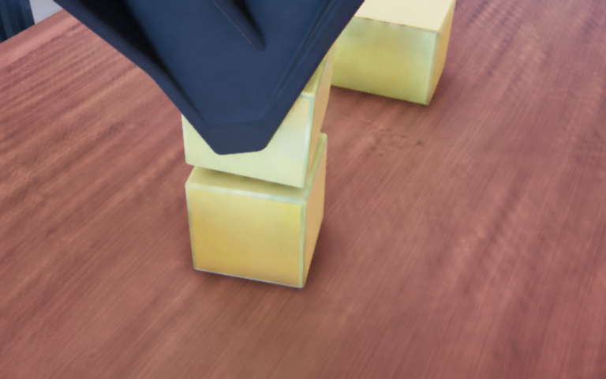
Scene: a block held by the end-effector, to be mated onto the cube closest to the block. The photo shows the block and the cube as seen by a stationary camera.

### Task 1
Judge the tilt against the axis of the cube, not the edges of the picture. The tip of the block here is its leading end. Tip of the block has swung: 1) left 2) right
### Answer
1
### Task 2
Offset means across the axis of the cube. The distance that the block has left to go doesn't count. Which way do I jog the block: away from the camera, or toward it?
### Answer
toward
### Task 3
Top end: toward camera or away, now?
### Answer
toward
